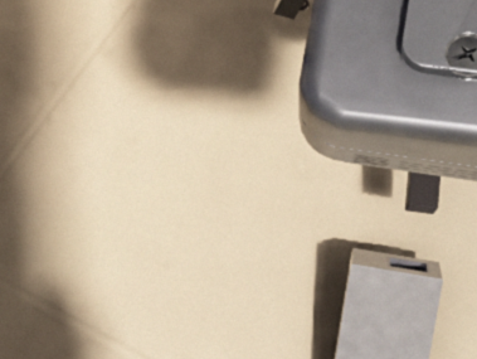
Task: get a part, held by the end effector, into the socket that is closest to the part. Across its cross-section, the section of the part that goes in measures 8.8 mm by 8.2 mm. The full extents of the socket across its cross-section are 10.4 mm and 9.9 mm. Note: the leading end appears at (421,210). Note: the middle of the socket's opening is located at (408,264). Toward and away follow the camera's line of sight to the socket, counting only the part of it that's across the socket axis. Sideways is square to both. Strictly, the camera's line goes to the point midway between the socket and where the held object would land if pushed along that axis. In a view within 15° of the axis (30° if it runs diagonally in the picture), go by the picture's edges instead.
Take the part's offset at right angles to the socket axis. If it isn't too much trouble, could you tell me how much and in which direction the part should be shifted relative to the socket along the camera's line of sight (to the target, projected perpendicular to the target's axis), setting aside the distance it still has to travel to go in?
5.7 mm away from the camera
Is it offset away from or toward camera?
Toward
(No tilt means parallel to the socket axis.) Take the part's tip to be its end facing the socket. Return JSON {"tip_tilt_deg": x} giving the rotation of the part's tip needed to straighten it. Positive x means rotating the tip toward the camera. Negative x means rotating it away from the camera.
{"tip_tilt_deg": -22}
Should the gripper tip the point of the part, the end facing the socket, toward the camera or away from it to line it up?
Away from it
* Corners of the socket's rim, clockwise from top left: (389,257), (426,263), (427,272), (389,266)
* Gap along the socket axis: 17.8 mm
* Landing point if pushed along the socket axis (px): (410,269)
